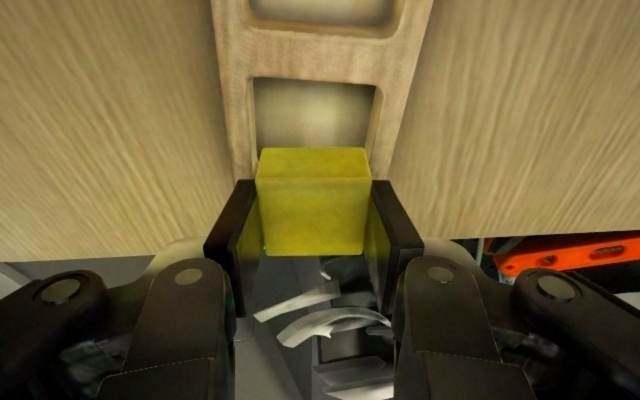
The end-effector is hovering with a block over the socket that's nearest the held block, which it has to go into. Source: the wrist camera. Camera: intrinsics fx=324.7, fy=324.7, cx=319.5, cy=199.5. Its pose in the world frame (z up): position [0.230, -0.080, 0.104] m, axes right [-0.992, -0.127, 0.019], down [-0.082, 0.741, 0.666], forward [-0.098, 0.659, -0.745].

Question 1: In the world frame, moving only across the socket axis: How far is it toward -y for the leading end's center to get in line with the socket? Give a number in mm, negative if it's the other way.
+14
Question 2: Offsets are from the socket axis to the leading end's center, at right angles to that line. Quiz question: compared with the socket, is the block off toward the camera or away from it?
Away from it
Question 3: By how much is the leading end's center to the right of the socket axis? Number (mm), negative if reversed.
0
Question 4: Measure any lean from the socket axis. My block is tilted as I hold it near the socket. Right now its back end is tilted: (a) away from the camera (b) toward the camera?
b
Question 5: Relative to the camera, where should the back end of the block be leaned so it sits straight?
Away from the camera
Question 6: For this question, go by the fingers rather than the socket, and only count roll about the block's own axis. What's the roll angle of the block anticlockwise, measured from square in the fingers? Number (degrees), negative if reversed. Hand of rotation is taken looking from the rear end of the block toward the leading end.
+1
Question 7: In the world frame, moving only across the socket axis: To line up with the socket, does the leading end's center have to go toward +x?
yes
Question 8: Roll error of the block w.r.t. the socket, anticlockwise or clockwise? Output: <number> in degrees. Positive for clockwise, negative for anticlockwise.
-4
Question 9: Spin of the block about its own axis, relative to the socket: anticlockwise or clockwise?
anticlockwise
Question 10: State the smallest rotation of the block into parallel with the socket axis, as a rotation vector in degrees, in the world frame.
[-3, 0, 0]
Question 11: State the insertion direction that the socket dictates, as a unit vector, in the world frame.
[0.00, 0.00, -1.00]
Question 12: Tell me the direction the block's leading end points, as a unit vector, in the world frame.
[0.00, 0.05, -1.00]
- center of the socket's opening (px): (312, 140)
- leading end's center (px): (313, 186)
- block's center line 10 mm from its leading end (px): (313, 205)
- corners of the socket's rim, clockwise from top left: (245, 74), (387, 86), (363, 190), (252, 184)
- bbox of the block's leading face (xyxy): [261, 145, 364, 220]
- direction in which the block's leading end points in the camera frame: [-0.02, -0.63, 0.78]
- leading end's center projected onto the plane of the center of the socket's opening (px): (313, 175)
